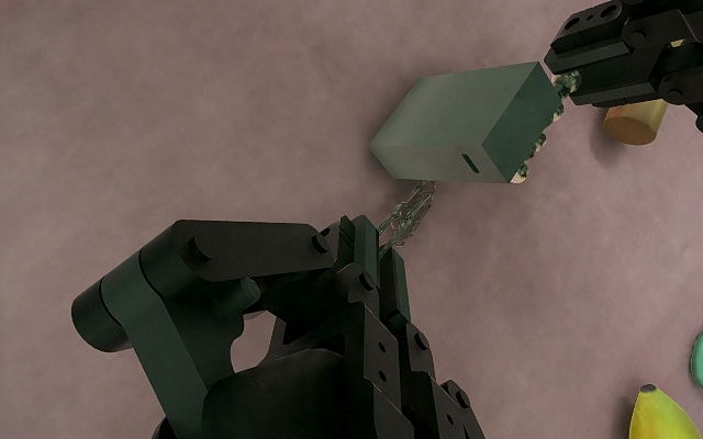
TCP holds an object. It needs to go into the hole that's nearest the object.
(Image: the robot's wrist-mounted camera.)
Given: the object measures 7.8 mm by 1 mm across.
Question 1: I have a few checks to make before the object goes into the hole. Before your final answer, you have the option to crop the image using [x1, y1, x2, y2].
[360, 70, 570, 280]
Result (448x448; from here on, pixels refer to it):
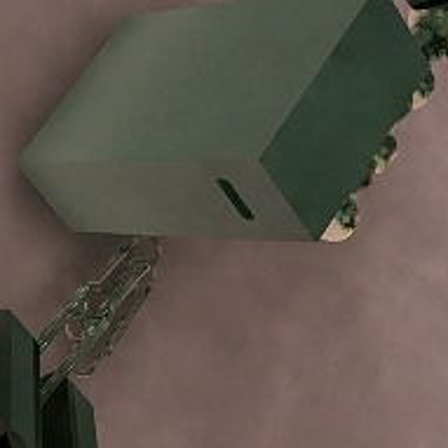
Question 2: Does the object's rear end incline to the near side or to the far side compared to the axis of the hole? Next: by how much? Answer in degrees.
Near side, 2.4°
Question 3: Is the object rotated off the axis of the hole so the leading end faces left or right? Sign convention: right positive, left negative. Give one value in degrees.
3.6
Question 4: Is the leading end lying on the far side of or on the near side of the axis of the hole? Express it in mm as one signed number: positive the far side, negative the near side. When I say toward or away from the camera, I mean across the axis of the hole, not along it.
-3.8
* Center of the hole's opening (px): [235, 199]
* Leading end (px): [108, 289]
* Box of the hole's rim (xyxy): [217, 178, 254, 220]
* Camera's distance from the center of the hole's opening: 22.6 cm
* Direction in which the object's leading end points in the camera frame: [0.60, -0.71, 0.37]
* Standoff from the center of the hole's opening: 26.9 mm
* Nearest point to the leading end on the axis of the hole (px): [147, 328]
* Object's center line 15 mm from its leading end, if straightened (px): [54, 366]
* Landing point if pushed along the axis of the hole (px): [199, 160]
